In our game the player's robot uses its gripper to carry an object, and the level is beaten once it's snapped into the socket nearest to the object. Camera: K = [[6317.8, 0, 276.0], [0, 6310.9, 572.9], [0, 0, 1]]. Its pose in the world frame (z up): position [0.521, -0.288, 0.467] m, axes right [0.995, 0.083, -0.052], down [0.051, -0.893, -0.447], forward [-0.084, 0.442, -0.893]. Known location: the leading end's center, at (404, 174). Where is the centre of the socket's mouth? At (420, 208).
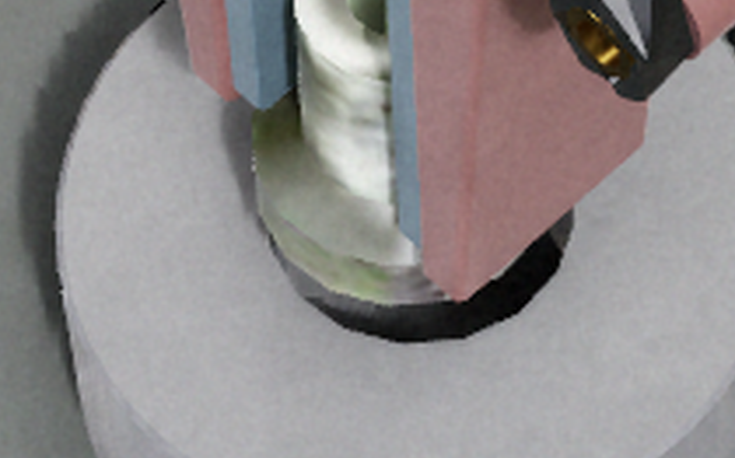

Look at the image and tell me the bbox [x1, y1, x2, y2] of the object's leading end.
[255, 46, 553, 304]
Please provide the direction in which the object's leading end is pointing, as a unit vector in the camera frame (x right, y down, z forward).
[0.04, 0.45, 0.89]
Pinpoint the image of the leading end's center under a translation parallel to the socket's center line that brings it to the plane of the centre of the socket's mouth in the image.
(408, 229)
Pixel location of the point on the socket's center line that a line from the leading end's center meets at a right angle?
(416, 152)
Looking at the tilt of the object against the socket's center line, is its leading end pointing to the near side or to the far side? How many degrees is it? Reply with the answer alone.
0°
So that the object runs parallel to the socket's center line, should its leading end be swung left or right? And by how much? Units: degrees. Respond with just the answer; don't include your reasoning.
0°
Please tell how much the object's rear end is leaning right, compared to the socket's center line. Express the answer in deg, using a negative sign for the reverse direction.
0
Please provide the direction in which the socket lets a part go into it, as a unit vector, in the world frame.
[0.00, 0.00, -1.00]
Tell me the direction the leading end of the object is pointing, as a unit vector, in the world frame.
[-0.01, -0.01, -1.00]
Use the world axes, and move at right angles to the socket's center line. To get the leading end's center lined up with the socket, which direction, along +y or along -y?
+y
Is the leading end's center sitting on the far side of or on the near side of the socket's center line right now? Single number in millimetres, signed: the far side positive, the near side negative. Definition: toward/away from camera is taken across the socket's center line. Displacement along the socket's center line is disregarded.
-1.9
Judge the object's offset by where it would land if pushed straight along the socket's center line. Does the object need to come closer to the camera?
No.
